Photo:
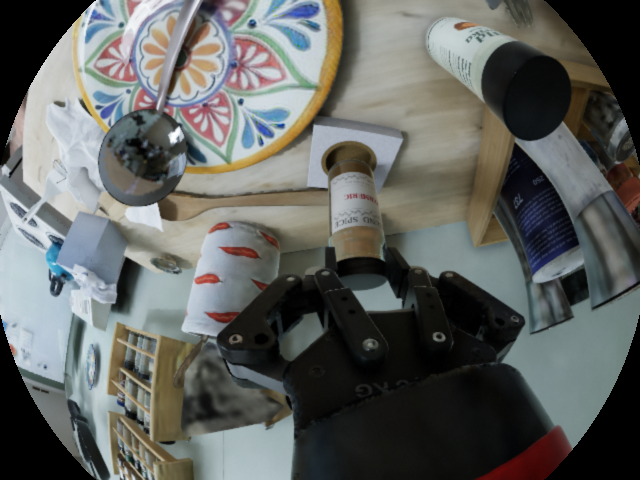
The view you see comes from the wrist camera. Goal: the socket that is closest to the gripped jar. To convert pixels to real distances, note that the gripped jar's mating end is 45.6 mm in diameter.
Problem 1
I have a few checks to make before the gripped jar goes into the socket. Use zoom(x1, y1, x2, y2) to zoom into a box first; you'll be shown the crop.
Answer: zoom(280, 90, 490, 300)
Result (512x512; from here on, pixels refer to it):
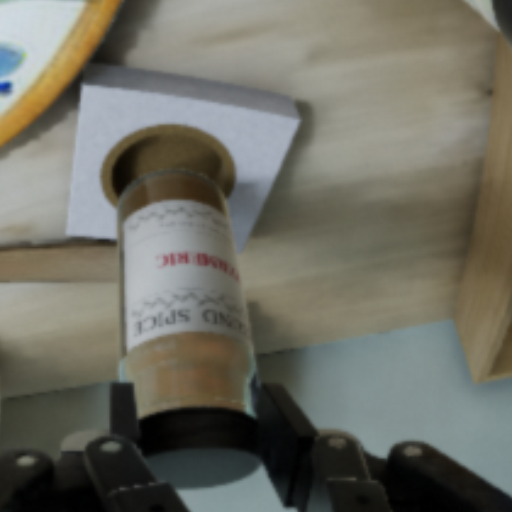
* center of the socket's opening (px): (168, 179)
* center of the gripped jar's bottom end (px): (171, 207)
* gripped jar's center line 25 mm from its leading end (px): (176, 252)
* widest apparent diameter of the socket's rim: 114 px
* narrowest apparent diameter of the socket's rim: 86 px
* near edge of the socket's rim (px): (163, 133)
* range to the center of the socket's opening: 23.1 cm
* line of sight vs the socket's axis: 40°
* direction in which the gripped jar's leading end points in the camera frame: [0.01, -0.87, 0.49]
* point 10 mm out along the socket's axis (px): (169, 195)
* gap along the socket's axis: 7 mm
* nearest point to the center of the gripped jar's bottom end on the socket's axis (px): (169, 190)
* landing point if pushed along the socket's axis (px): (170, 195)
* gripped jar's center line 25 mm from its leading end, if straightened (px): (175, 251)

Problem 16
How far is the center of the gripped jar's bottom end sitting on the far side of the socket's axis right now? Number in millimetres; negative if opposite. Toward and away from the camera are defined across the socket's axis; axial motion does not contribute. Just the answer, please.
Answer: 9

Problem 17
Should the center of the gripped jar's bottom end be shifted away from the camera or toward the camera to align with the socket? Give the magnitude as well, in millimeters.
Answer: 9 mm toward

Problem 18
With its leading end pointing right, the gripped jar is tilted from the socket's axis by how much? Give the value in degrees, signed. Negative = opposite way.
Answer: -1
